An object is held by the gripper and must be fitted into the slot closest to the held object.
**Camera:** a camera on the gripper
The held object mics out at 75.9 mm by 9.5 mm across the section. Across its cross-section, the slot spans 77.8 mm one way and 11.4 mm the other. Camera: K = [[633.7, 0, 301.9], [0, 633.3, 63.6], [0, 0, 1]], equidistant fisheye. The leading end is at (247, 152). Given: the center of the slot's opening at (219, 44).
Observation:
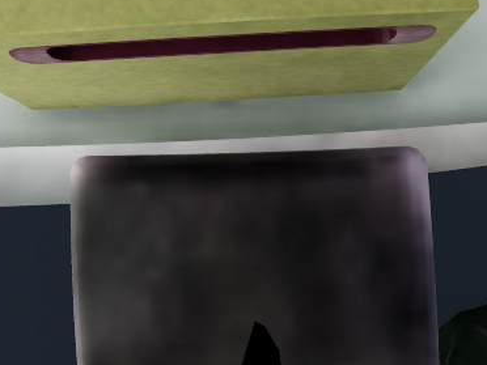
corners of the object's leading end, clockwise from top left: (71, 154), (423, 142), (413, 146), (80, 158)
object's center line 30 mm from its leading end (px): (253, 295)
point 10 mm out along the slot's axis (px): (221, 89)
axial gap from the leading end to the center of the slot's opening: 23.8 mm
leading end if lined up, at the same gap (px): (224, 153)
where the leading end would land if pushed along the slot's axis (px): (241, 43)

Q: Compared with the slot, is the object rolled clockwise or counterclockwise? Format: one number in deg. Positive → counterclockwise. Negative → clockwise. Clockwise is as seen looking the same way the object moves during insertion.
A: -1.6
